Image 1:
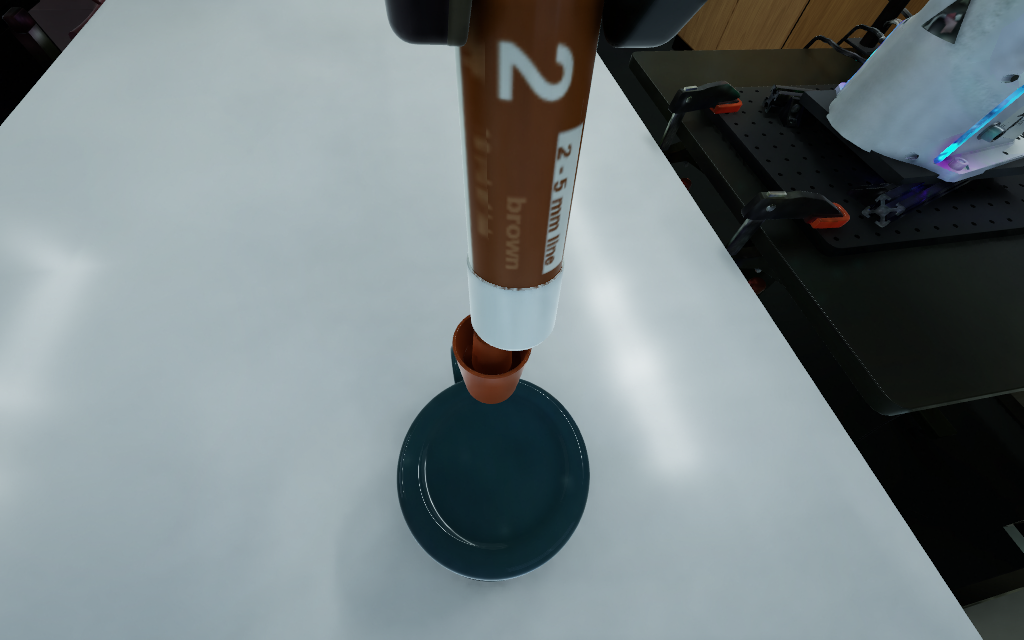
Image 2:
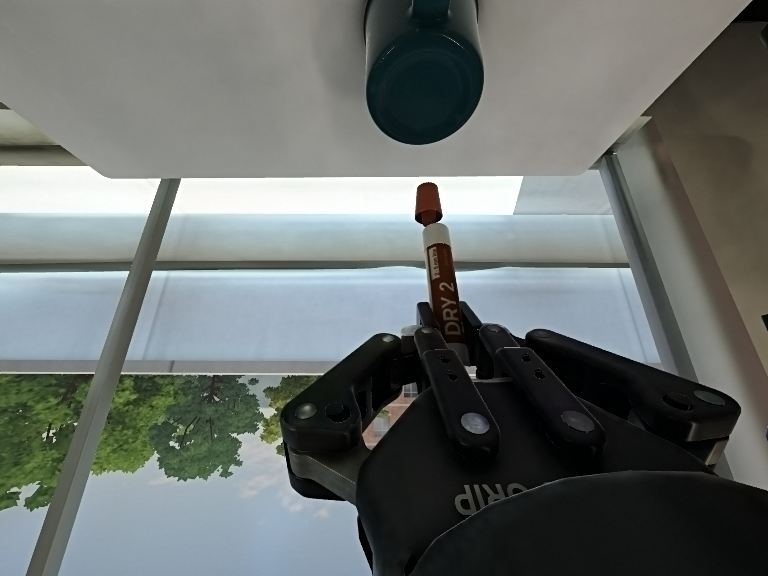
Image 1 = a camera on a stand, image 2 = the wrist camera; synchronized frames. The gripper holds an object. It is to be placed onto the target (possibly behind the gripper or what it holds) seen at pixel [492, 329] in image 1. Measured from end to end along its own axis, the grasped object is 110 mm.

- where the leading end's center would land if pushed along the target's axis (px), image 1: [511, 331]
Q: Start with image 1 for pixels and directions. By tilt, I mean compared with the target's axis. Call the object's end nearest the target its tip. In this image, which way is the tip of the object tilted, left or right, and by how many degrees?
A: Right, 2 degrees
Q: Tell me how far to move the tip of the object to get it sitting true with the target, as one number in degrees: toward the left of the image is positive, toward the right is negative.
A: 2°
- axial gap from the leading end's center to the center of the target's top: 4.7 mm
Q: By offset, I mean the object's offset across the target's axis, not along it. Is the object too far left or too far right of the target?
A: right
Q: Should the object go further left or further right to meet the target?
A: left
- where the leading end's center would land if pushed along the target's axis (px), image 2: [434, 225]
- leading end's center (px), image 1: [512, 320]
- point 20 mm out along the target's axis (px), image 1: [494, 272]
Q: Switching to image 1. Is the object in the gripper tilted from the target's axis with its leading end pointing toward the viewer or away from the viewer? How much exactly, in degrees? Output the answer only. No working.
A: 11° toward
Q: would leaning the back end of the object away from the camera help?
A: no
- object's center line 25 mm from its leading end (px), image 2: [439, 262]
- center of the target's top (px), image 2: [429, 224]
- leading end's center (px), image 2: [435, 231]
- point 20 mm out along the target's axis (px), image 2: [430, 251]
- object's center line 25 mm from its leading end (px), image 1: [518, 216]
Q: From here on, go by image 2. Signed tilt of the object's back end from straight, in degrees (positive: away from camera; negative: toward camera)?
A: -11°
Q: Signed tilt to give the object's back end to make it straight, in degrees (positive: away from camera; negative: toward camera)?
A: +11°
